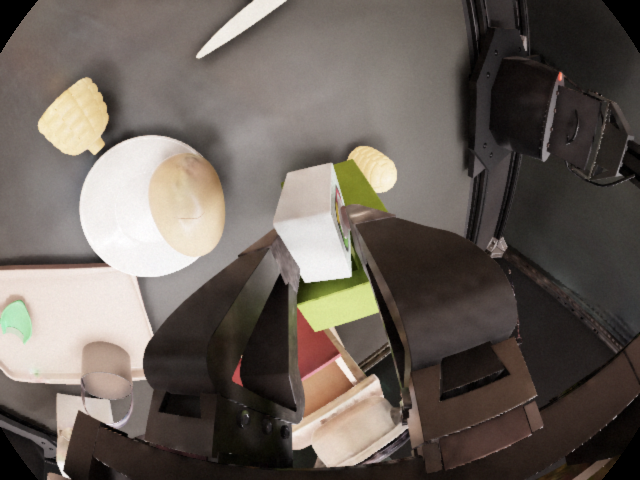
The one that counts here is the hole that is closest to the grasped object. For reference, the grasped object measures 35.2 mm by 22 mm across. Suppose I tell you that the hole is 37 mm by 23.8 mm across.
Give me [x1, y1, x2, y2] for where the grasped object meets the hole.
[260, 180, 470, 390]
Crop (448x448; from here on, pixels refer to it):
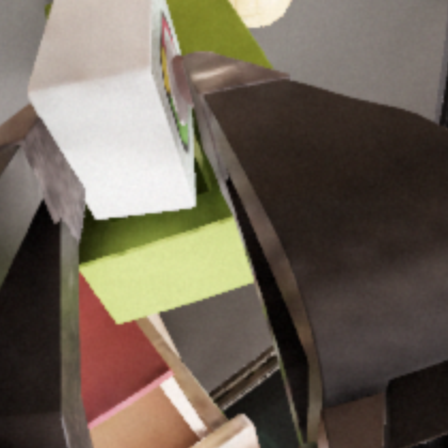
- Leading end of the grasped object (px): [147, 151]
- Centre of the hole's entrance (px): [144, 146]
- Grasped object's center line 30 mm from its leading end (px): [106, 46]
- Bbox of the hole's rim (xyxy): [86, 82, 215, 223]
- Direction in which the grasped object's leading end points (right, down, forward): [0.28, 0.68, 0.68]
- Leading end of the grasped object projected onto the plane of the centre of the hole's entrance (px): [151, 161]
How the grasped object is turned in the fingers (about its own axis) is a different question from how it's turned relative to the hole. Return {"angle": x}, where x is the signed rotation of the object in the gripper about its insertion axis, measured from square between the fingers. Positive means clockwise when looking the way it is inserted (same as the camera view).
{"angle": 6.7}
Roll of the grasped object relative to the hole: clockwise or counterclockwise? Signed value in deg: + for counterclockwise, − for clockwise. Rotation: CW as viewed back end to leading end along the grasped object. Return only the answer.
-13.7
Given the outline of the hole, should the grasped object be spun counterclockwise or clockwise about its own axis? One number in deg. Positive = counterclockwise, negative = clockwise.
13.7
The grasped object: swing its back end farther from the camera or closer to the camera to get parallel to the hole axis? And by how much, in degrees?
Closer, 0.6°
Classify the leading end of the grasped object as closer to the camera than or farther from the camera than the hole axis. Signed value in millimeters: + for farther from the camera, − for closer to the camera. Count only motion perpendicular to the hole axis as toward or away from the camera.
-5.4
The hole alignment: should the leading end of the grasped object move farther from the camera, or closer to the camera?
Farther
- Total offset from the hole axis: 5.4 mm
